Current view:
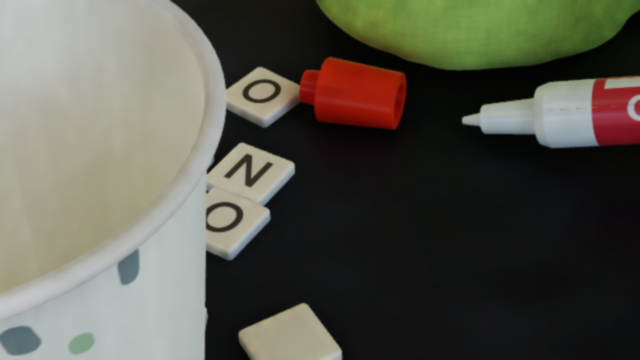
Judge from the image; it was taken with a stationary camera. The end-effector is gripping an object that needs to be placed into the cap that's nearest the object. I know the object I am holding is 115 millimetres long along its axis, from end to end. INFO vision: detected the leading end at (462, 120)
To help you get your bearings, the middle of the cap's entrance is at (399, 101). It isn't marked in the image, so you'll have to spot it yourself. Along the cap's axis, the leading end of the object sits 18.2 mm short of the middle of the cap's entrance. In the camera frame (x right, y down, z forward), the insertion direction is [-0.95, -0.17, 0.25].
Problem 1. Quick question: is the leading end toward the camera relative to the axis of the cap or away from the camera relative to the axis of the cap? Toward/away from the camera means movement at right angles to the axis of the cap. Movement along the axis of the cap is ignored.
Away
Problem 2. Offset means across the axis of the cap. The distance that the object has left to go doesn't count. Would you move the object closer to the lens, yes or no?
Yes
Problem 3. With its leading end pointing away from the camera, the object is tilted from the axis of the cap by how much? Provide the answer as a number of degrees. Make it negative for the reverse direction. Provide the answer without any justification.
+11
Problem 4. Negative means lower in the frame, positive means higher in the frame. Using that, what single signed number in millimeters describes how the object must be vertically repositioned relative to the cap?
+2.5 mm
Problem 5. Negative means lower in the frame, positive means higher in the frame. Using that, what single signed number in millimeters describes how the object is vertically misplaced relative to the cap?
-2.5 mm
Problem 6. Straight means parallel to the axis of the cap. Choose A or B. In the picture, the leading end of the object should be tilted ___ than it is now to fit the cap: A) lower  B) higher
B
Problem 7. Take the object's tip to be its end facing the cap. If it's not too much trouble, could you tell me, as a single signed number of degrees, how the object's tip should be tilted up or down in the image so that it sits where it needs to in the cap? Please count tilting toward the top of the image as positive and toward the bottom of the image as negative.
+12°
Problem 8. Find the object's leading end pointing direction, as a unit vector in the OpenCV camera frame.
[-0.90, 0.04, 0.43]
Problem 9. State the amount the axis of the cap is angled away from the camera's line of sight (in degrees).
78°
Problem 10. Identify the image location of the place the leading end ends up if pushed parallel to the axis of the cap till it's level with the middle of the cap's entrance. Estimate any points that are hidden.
(399, 110)
